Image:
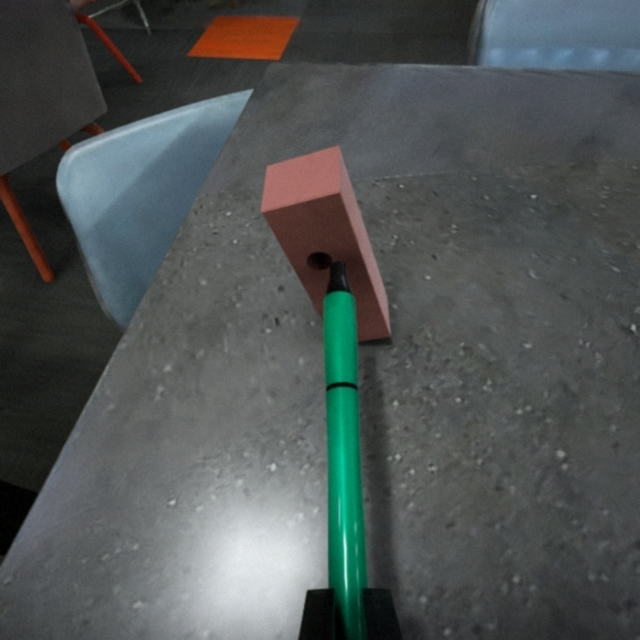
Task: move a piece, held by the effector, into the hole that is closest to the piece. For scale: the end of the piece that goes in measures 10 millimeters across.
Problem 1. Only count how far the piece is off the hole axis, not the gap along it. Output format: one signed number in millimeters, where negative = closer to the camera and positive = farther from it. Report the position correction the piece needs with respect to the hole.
3.5
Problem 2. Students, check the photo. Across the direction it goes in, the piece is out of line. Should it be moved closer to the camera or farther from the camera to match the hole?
Farther
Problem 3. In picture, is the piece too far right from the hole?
Yes
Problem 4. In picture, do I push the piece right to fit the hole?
No
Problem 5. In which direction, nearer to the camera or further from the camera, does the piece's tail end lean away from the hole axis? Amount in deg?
further, 1°
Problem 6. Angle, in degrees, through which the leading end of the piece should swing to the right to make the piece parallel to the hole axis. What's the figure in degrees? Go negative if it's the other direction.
1
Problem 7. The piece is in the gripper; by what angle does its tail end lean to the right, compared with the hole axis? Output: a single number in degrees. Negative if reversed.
1
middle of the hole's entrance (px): (319, 261)
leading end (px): (338, 265)
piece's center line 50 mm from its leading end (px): (341, 380)
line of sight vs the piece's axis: 48°
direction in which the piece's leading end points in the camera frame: [0.00, -0.83, 0.56]
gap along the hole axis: 5.4 mm
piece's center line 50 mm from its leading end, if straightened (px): (340, 379)
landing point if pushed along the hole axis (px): (337, 255)
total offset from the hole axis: 8.2 mm
